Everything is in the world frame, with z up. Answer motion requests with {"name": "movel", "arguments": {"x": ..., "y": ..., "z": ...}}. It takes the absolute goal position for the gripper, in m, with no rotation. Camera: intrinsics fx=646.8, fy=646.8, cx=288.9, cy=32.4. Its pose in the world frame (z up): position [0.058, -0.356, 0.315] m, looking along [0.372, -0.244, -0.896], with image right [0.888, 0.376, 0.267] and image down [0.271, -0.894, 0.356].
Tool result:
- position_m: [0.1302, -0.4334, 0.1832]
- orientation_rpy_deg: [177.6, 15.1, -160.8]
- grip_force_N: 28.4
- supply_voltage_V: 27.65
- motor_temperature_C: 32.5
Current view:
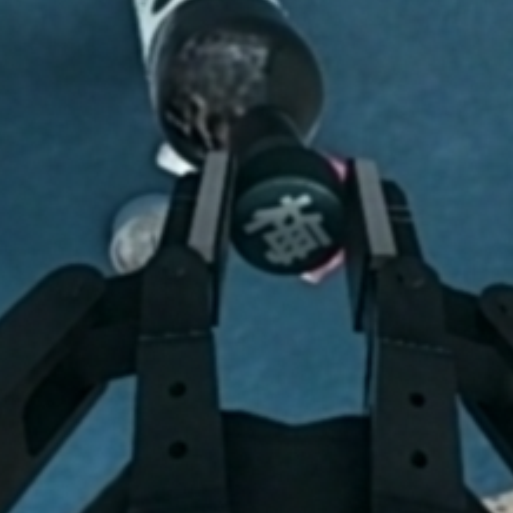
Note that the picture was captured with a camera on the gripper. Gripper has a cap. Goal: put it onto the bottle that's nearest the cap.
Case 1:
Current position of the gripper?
[0.1302, -0.4334, 0.1832]
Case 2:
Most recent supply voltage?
27.65 V
